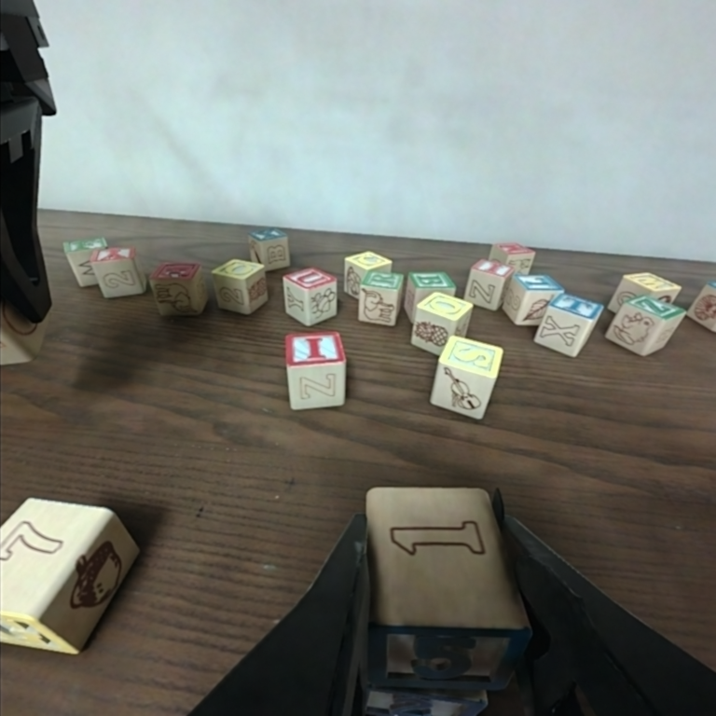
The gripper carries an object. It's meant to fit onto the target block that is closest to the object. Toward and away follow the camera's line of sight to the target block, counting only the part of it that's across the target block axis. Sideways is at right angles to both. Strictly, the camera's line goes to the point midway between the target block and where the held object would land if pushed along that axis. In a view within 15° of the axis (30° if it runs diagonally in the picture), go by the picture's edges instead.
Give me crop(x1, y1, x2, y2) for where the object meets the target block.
crop(320, 476, 560, 716)
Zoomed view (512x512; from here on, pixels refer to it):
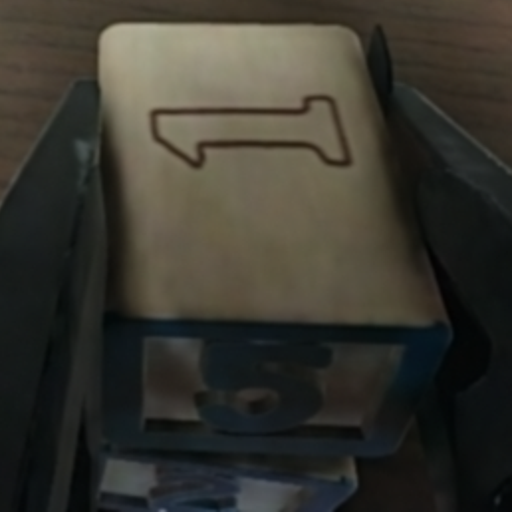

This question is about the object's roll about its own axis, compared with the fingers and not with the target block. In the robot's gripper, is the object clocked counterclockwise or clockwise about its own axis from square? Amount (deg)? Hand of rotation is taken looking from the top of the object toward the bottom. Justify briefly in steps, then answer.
Across its bottom, its midline runs from (105, 286) to (352, 293)
Square in the fingers, that would run from (105, 282) to (353, 298)
So it's rolled about 2° counterclockwise
Answer: 2 degrees counterclockwise

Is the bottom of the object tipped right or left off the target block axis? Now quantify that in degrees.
6 degrees right

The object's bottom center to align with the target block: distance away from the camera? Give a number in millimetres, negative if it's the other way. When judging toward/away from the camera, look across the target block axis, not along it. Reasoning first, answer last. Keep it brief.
Bottom at (228, 290), target block at (218, 301)
Gap along the axis ≈ 3.7 mm
Pushed straight on, it lands at (223, 301)
Its miss has a component of 3.3 px away from the camera
Scale that way ≈ 8.66 px/mm
Offset = 3.3 / 8.66 = 0.4 mm
Answer: -0.4

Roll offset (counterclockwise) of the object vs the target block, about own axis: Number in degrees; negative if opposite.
+3

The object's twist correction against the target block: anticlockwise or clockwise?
The twist correction is clockwise.

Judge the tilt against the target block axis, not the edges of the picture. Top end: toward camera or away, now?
away

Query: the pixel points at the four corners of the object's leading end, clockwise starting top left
(106, 164), (323, 168), (392, 460), (104, 449)

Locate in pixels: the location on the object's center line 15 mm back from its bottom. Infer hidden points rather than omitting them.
(237, 225)

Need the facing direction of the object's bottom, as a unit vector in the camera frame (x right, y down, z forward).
[0.04, 0.85, 0.52]

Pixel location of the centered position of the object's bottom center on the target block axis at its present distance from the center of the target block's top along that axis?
(222, 290)

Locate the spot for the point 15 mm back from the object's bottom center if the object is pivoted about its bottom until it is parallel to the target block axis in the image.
(249, 238)

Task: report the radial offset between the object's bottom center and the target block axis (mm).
0.7
